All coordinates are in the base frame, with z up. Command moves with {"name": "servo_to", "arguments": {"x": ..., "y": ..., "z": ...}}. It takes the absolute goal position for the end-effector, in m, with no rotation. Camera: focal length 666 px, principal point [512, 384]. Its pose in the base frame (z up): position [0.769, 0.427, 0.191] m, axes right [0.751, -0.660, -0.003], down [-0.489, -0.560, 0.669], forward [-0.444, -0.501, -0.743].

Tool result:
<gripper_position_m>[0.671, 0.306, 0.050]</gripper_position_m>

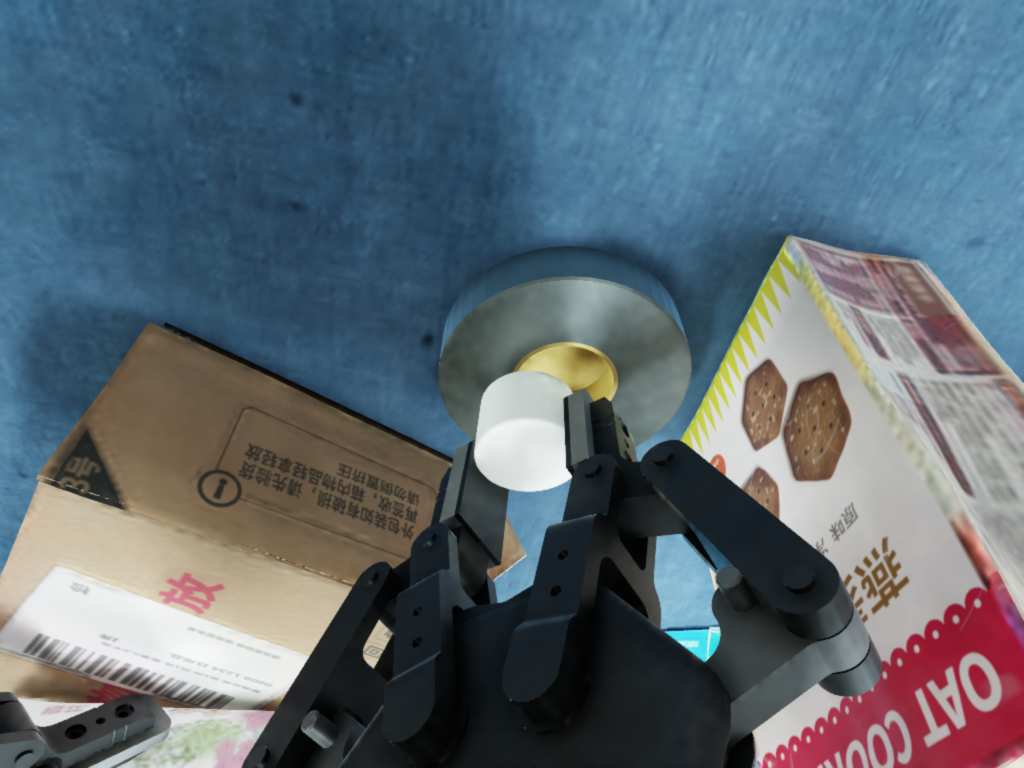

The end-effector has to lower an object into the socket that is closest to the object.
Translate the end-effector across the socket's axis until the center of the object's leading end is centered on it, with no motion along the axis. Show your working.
Now at [0.671, 0.306, 0.050]
Move by [0.007, -0.011, 0.000]
x: 0.671 + 0.007 = 0.678
y: 0.306 - 0.011 = 0.295
z: 0.050 + 0.000 = 0.050
=> {"name": "servo_to", "arguments": {"x": 0.678, "y": 0.295, "z": 0.050}}

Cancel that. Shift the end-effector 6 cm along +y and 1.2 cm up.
{"name": "servo_to", "arguments": {"x": 0.671, "y": 0.366, "z": 0.062}}
